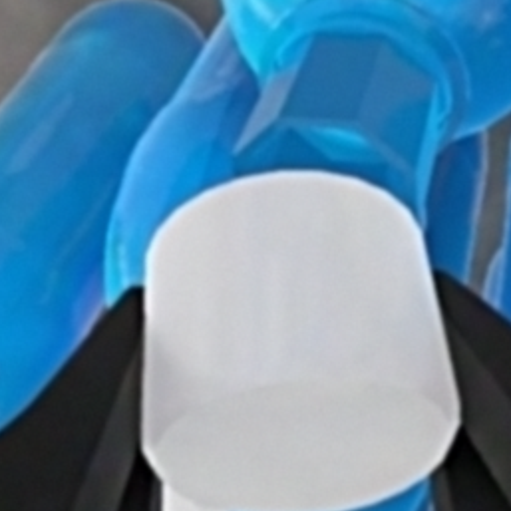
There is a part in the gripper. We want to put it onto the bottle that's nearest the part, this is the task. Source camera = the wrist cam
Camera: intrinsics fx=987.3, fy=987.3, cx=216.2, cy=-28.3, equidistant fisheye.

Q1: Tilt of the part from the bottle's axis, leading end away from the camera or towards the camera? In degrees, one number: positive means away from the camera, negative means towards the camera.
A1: -2
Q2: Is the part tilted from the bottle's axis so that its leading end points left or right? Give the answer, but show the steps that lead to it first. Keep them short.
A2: Leading end at (285, 268)
20 mm back along its center line: (300, 422)
If it were straight, that would be at (232, 405)
The difference has a component of 70.1 px right
At about 10.29 px/mm, that's 70.1 / 10.29 = 6.8 mm
Its back end leans asin(6.8 / 20) = 20° that way, so its leading end points left
Final answer: Left
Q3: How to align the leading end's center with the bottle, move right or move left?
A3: Right
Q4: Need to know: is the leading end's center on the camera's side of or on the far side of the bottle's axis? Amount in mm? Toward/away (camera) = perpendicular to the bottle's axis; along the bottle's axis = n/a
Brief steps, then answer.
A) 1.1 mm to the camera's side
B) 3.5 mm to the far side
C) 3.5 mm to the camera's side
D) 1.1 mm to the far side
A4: Leading end at (285, 268), bottle at (324, 195)
Gap along the axis ≈ 17.7 mm
Pushed straight on, it lands at (321, 171)
Its miss has a component of 21.1 px towards the camera
Scale that way ≈ 6.0 px/mm
Offset = 21.1 / 6.0 = 3.5 mm
Final answer: C
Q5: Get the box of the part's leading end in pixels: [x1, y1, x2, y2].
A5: [147, 171, 423, 346]
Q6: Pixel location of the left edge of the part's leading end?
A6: (147, 255)
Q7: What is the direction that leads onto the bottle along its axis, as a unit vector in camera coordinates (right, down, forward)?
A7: [0.30, -0.45, 0.84]
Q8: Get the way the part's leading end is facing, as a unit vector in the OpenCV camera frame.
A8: [-0.03, -0.55, 0.83]
